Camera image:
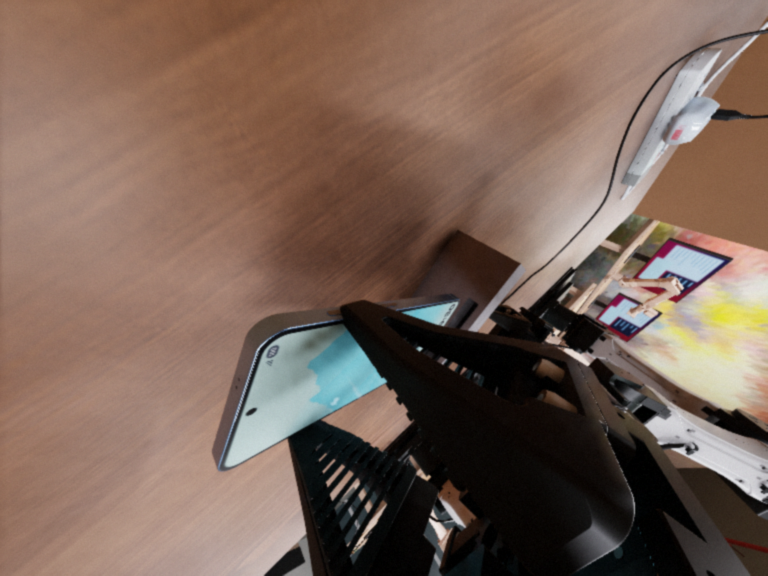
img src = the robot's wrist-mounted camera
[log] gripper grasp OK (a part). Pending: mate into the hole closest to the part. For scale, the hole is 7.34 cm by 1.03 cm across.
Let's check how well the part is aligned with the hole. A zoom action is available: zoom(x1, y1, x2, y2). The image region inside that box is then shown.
zoom(180, 100, 590, 510)
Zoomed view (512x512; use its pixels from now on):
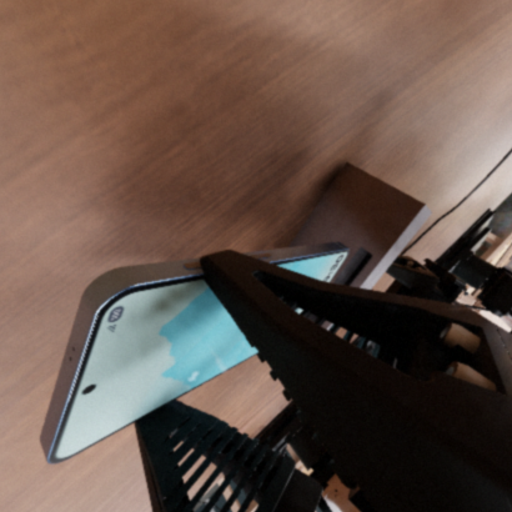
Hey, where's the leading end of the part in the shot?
[318, 289]
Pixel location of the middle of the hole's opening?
[334, 292]
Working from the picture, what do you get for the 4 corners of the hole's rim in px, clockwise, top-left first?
[360, 246], [372, 255], [310, 335], [301, 325]
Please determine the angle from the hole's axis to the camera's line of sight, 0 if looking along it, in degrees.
23°
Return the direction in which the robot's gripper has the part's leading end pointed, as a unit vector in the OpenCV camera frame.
[0.61, -0.02, 0.79]
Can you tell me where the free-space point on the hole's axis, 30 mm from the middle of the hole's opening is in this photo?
[315, 291]
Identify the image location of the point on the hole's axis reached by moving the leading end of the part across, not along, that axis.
[317, 291]
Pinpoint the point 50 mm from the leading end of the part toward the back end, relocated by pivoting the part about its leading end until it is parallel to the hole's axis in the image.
[274, 287]
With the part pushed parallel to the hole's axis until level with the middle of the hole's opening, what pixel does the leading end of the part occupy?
[336, 290]
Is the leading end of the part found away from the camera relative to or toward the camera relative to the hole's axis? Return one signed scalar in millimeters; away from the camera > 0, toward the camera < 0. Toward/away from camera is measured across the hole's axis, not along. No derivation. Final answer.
-0.9
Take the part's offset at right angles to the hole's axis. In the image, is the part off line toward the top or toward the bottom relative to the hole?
Toward the top
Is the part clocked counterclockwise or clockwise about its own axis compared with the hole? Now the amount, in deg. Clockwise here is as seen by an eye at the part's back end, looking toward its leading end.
0°
